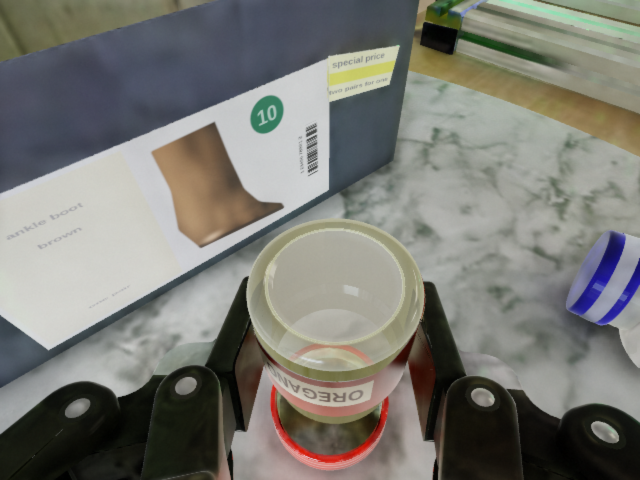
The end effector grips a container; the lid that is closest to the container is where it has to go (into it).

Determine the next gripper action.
Move the container 1.8 mm left and 4.7 mm closer to the camera. Then push it straight in.
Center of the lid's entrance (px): (329, 395)
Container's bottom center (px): (334, 361)
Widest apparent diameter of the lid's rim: 112 px
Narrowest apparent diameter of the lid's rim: 108 px
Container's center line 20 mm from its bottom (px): (334, 333)
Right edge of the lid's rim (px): (384, 396)
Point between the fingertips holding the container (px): (335, 301)
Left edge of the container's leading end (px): (275, 360)
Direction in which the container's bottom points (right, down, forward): [0.03, 0.64, 0.76]
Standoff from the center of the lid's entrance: 20.7 mm
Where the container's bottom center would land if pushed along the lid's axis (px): (334, 383)
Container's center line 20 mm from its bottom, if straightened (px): (334, 333)
